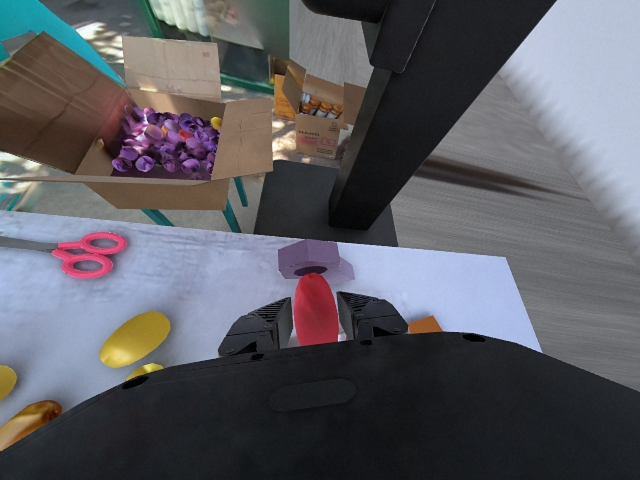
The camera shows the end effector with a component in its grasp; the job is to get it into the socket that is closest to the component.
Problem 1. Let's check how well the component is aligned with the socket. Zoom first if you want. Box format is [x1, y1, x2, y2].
[250, 260, 360, 370]
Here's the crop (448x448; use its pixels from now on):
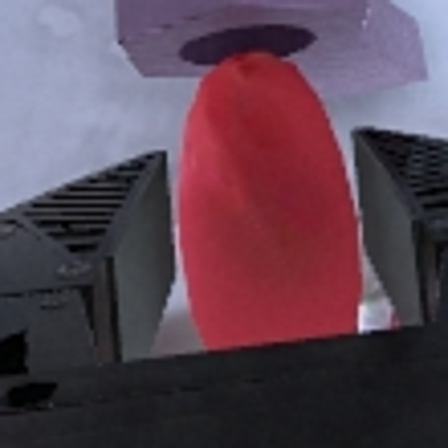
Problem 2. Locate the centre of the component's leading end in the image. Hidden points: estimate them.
[247, 56]
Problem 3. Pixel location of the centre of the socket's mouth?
[247, 47]
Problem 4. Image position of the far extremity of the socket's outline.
[249, 64]
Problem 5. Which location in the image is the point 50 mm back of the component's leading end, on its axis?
[275, 286]
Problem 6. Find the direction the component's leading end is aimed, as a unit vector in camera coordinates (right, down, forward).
[-0.14, -0.89, 0.42]
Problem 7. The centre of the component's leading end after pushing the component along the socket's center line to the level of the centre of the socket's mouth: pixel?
[245, 40]
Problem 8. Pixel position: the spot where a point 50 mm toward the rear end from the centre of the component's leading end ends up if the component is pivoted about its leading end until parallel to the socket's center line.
[273, 286]
